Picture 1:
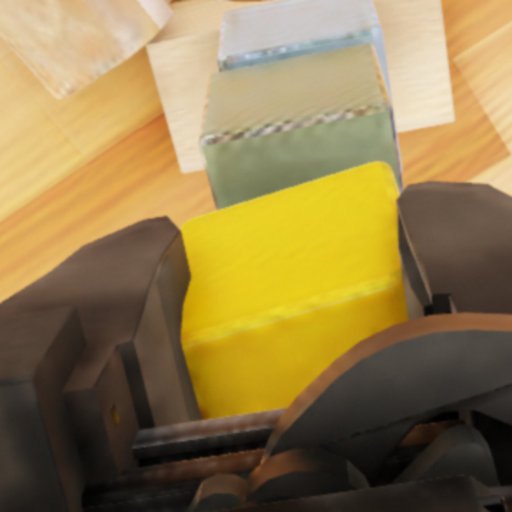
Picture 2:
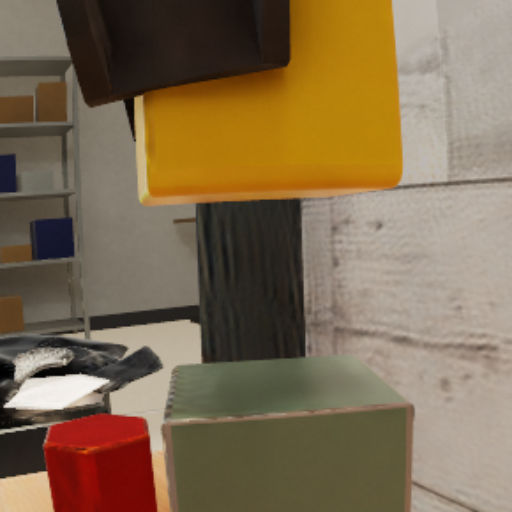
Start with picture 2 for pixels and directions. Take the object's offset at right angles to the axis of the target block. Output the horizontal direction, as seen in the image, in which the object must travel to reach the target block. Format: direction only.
right
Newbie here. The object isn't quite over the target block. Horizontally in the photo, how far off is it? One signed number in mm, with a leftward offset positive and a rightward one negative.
+1.7 mm
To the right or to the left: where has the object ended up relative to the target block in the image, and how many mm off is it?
To the left, 1.7 mm
